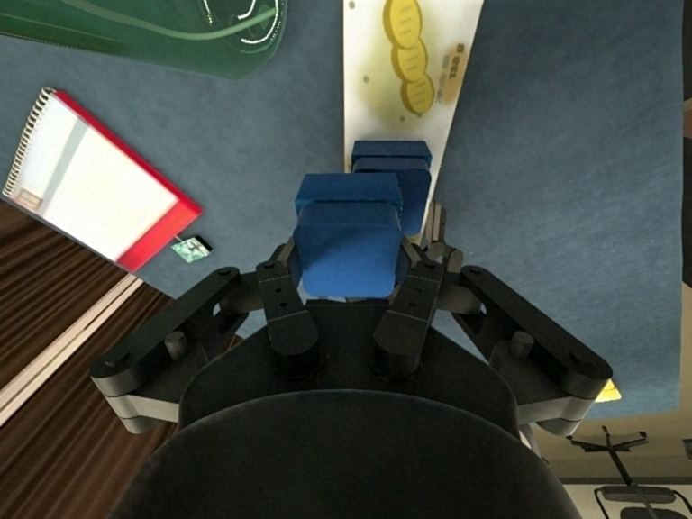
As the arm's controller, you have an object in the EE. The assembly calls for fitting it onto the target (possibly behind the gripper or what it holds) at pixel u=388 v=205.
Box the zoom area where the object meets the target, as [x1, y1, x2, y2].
[250, 100, 520, 370]
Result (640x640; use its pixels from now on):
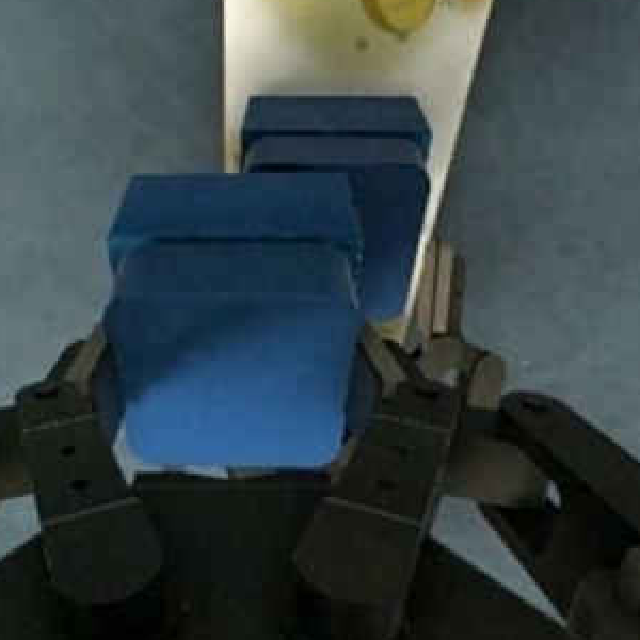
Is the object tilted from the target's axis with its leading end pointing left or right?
left
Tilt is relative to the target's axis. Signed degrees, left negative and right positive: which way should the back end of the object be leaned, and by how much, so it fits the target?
-4°
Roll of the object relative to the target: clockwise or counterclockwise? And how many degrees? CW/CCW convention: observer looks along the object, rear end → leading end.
0°
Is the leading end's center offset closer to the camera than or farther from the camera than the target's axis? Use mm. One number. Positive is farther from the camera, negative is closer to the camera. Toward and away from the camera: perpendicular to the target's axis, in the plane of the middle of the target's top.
2
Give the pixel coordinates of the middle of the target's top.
(328,250)
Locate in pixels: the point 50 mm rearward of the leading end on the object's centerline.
(233,368)
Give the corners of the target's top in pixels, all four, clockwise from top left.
(239,161), (437,164), (403,325), (241,318)
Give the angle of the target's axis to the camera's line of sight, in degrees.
29°
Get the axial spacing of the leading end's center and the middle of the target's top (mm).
11 mm
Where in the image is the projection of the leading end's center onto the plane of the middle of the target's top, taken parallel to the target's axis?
(241,251)
